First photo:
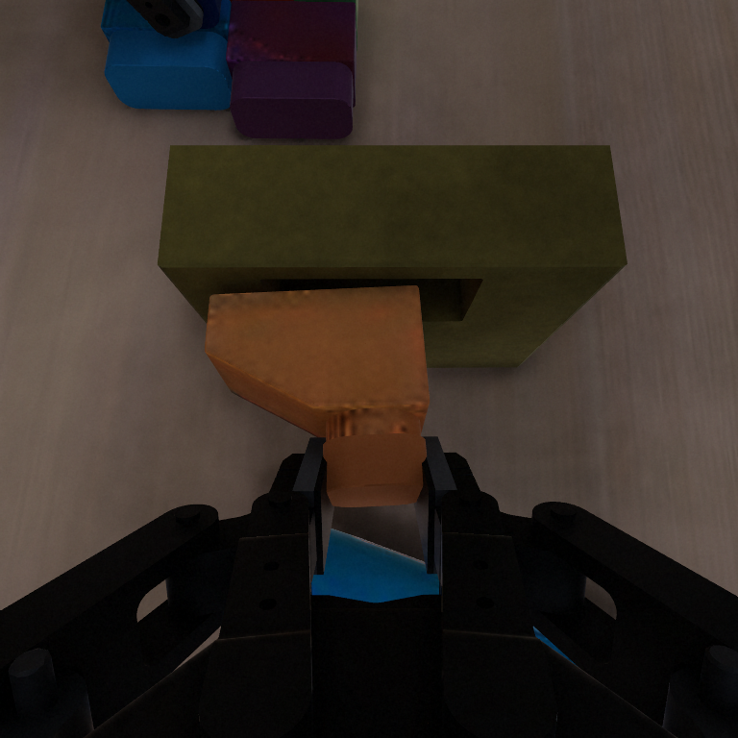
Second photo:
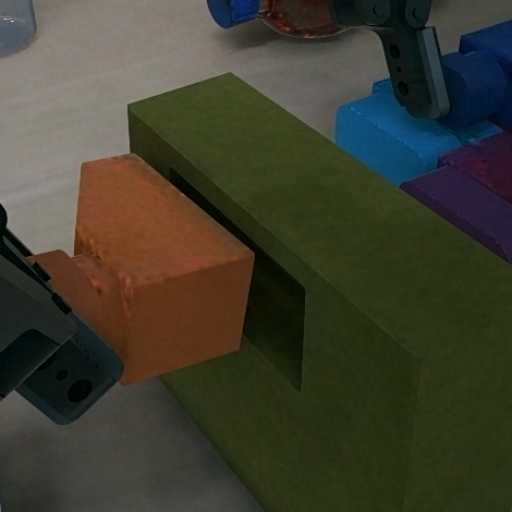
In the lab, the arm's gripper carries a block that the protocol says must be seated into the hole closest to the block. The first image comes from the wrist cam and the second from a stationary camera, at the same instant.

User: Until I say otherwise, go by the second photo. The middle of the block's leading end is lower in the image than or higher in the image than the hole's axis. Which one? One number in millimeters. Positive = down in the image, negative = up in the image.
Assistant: -11.8
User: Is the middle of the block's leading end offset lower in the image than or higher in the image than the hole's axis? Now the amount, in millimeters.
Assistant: Higher, 11.8 mm
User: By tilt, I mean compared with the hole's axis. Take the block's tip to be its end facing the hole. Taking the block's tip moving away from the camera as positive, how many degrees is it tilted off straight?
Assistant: 8°
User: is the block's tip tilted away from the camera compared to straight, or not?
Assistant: yes
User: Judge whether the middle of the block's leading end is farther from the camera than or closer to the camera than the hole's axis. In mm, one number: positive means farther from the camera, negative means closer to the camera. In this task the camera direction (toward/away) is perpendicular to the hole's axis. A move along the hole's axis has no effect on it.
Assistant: +11.5
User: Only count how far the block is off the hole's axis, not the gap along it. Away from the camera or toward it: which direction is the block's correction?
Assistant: Toward the camera.
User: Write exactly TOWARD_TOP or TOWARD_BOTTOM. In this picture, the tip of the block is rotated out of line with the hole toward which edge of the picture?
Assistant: TOWARD_BOTTOM
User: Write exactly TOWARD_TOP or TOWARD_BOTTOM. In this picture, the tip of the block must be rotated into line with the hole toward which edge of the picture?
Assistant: TOWARD_TOP
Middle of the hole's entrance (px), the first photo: (371, 302)
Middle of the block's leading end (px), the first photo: (319, 316)
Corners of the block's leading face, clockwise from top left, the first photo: (208, 293), (418, 283), (411, 335), (234, 343)
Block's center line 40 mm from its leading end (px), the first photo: (320, 437)
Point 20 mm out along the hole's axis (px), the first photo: (371, 362)
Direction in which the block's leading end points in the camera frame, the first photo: [-0.05, -0.91, 0.42]
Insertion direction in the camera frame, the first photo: [-0.01, -0.96, 0.26]
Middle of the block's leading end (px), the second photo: (184, 245)
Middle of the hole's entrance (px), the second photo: (230, 272)
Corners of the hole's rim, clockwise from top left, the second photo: (169, 165), (305, 288), (300, 394), (172, 260)
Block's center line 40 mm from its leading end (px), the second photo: (61, 276)
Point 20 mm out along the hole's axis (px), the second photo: (168, 297)
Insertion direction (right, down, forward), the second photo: [0.89, -0.28, 0.36]
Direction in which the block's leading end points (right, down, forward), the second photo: [0.87, -0.15, 0.47]
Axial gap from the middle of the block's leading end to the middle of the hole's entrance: 4.9 mm
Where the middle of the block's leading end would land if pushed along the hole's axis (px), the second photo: (199, 239)
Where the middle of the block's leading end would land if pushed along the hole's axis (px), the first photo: (319, 301)
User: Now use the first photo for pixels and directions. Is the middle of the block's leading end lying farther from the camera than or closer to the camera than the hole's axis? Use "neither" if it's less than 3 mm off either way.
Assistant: neither
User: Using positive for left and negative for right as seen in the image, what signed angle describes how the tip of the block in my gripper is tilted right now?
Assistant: 2°
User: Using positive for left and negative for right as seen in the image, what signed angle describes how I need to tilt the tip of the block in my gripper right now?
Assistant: -2°
